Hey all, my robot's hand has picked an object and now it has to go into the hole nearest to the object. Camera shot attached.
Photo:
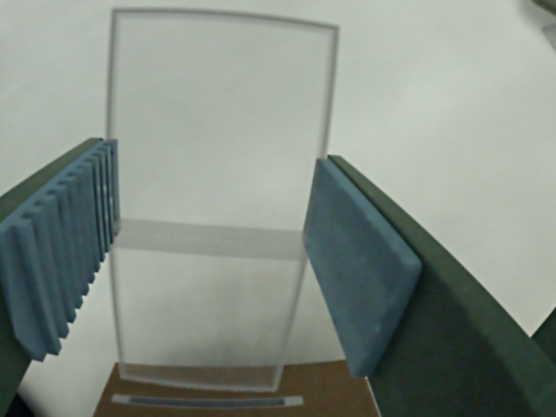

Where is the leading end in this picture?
[198, 387]
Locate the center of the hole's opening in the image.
[204, 403]
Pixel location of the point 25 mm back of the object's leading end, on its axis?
[202, 331]
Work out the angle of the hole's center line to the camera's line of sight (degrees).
39
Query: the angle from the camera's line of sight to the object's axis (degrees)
41
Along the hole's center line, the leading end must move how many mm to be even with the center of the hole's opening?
5.3 mm
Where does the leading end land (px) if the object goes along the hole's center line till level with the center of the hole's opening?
[199, 397]
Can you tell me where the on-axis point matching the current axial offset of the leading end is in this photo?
[203, 393]
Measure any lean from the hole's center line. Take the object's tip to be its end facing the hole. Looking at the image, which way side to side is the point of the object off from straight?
Left
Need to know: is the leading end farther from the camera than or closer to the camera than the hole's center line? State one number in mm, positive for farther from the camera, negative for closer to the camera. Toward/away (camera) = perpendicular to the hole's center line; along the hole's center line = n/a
3.0
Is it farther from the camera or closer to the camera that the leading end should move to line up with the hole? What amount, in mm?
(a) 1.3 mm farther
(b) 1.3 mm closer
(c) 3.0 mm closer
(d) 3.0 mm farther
c
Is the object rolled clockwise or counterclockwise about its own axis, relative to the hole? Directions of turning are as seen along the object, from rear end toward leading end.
Counterclockwise
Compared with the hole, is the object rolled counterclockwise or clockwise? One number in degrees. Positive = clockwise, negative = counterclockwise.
-2
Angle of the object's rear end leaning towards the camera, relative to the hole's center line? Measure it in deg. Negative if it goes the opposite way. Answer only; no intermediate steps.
1
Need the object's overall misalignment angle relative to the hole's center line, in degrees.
8
